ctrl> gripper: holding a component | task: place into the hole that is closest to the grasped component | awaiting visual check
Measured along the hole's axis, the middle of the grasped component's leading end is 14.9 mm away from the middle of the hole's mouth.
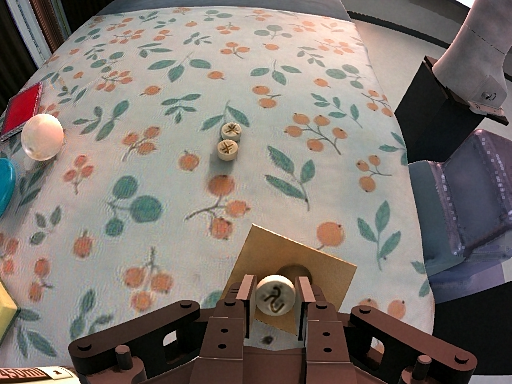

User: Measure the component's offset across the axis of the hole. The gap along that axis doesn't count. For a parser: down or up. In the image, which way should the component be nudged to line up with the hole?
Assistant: up

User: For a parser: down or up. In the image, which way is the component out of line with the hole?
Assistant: down

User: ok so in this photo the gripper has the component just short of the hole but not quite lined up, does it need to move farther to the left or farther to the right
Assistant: farther to the right

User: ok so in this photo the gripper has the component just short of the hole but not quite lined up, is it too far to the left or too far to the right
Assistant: too far to the left

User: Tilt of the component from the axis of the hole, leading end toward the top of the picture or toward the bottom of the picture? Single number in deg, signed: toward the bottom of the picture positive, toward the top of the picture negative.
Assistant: -12

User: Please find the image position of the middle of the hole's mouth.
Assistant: [293, 283]

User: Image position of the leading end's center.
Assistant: [275, 292]

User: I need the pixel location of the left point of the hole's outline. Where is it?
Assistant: [272, 283]

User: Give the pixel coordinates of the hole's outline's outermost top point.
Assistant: [293, 263]

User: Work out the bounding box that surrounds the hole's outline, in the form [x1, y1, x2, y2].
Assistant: [272, 263, 313, 302]

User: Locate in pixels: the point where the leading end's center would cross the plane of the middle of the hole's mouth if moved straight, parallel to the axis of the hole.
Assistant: [275, 288]
